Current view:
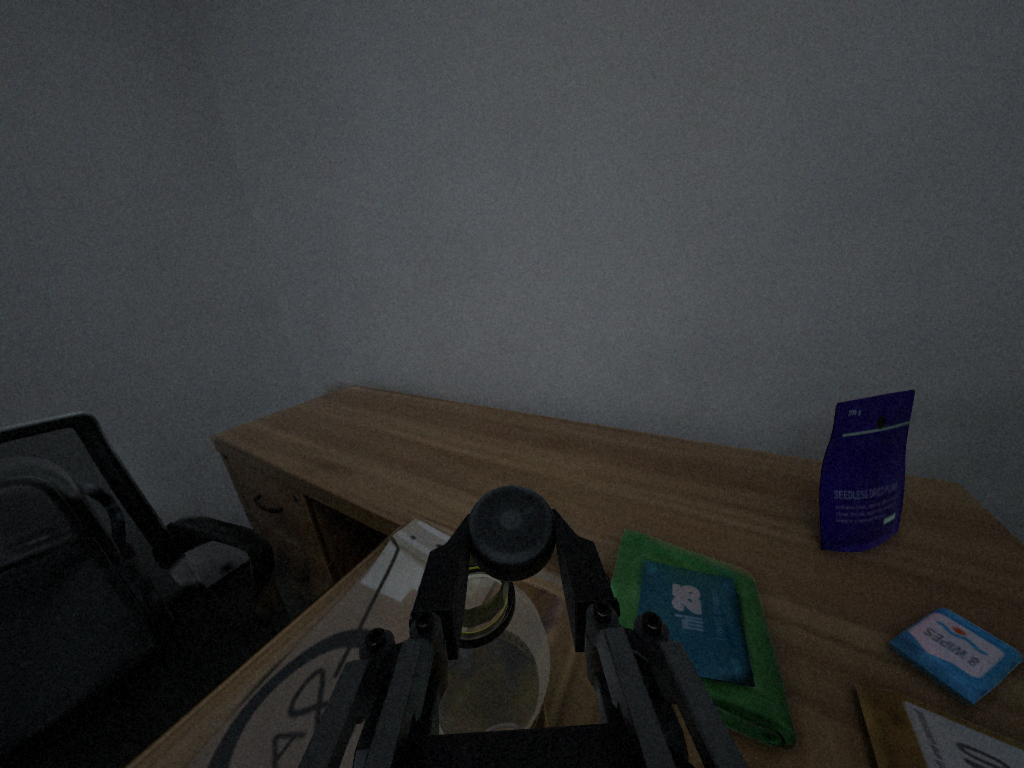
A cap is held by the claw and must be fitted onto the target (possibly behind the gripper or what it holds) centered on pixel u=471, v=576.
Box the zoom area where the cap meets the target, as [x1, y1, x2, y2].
[350, 400, 610, 660]
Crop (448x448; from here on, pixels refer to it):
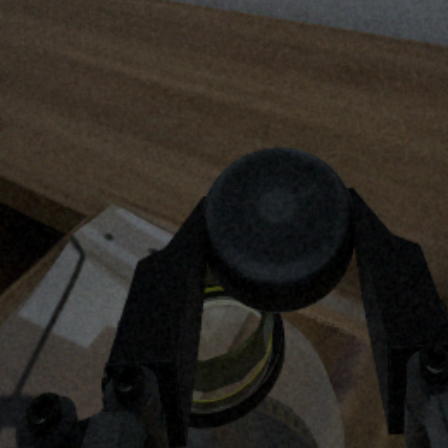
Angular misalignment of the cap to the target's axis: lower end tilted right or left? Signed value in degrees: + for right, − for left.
1
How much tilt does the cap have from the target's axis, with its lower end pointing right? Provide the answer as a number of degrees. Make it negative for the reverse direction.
1
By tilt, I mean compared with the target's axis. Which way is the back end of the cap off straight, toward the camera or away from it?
Toward the camera, by 17°.
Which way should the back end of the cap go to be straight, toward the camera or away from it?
Away from the camera, by 17°.
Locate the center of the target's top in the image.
[209, 304]
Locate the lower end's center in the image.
[279, 232]
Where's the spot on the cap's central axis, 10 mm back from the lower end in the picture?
[277, 212]
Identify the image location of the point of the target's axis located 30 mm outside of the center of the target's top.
[196, 221]
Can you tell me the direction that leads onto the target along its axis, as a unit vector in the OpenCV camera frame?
[0.08, 0.94, 0.33]
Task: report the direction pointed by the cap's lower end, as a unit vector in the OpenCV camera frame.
[0.04, 0.80, 0.59]
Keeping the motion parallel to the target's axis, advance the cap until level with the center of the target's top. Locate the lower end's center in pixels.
[285, 296]
